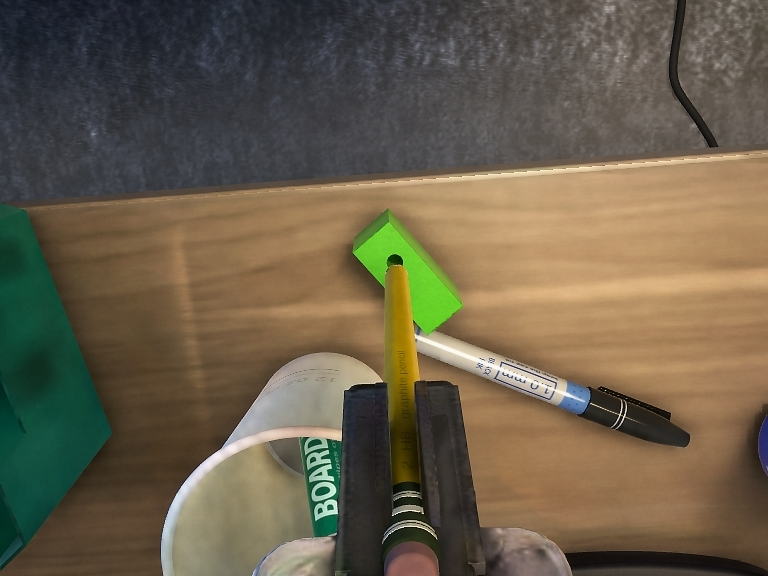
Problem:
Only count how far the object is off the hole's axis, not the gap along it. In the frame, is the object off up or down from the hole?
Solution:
up
